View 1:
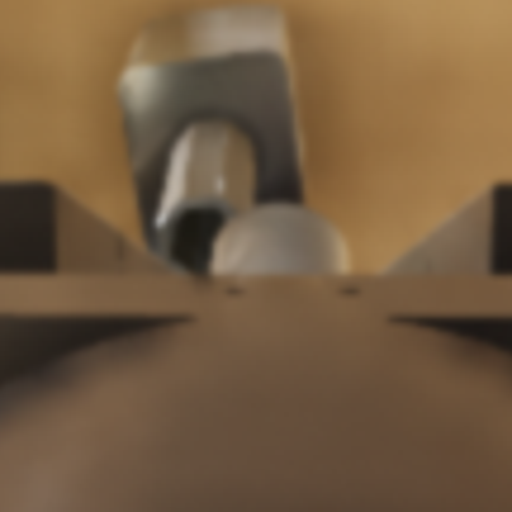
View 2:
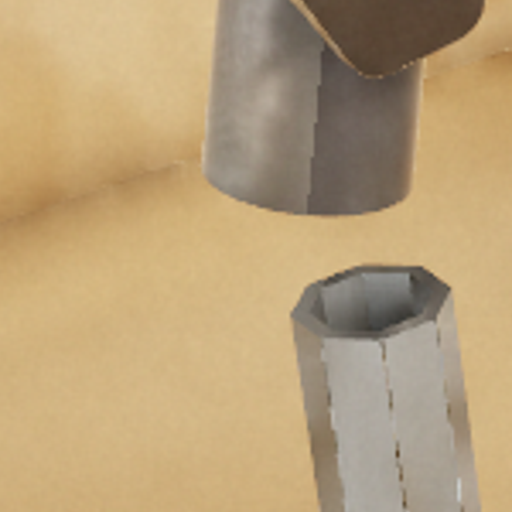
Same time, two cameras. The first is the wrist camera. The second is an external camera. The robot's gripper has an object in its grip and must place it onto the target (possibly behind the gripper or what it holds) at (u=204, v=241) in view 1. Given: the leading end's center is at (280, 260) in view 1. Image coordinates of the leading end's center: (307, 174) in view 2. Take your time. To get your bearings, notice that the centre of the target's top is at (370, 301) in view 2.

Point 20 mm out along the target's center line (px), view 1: (197, 296)
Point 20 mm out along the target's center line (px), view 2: (338, 76)
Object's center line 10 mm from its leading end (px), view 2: (318, 58)
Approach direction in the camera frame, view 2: [0.13, 0.86, 0.49]
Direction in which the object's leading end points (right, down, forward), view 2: [-0.09, 0.91, 0.41]
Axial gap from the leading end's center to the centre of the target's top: 7 mm
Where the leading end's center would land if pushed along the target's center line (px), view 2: (318, 253)
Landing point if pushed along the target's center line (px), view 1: (279, 241)

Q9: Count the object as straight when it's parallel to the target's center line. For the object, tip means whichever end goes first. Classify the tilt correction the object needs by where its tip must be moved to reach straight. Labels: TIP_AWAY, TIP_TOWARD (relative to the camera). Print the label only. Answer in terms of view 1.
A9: TIP_AWAY

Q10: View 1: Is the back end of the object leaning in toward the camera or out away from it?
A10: away

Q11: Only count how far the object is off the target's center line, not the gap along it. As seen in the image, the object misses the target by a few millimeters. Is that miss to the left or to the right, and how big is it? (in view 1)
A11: To the right, 10 mm

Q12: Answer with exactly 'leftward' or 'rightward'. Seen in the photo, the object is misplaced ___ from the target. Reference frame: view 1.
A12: rightward

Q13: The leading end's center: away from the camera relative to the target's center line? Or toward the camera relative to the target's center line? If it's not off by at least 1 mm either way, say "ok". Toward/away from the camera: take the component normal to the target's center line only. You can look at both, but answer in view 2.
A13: Away

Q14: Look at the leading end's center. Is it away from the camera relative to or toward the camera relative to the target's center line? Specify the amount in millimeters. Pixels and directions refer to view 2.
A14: 9 mm away
